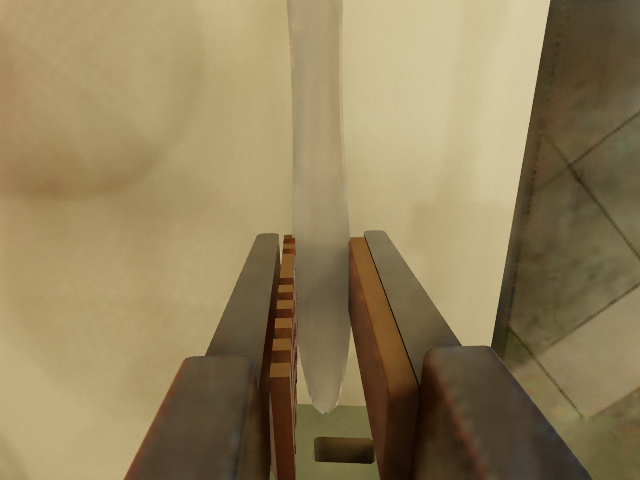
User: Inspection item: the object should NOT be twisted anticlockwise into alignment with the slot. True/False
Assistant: True
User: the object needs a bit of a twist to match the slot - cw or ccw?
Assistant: cw
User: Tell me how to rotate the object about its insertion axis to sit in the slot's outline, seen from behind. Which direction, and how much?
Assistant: Clockwise, 8 degrees
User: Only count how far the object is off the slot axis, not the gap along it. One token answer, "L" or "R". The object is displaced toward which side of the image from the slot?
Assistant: L
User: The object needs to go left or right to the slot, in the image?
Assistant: Right
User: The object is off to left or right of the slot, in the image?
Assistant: Left
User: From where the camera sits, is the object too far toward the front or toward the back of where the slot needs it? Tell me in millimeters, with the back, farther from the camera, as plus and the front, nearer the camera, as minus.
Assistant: -5.1 mm
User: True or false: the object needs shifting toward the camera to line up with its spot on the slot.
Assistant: False
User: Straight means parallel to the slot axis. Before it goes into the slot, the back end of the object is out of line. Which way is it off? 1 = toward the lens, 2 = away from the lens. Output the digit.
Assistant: 2
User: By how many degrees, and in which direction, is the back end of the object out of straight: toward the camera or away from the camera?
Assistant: 5°, away from the camera
